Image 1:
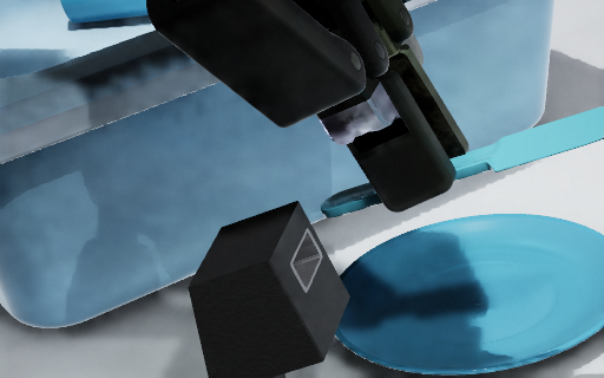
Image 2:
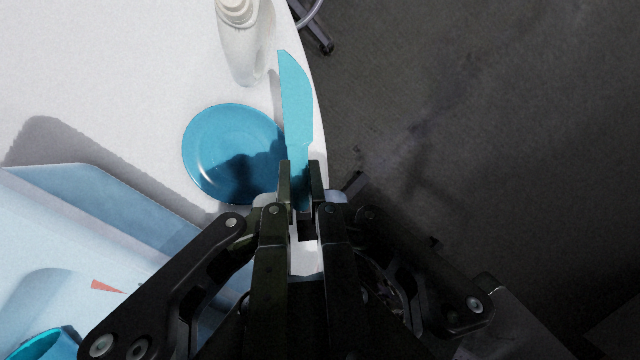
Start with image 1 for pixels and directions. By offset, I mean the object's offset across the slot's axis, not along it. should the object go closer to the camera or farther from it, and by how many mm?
closer to the camera, 5.6 mm

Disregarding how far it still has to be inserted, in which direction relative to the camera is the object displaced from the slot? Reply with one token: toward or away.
away

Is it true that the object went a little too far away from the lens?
Yes

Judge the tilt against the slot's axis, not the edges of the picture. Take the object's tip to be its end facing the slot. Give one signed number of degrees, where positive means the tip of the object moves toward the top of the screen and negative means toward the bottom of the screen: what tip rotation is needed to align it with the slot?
-2

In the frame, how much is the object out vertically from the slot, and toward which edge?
12.6 mm, toward the top edge

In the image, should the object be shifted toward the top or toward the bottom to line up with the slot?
Toward the bottom
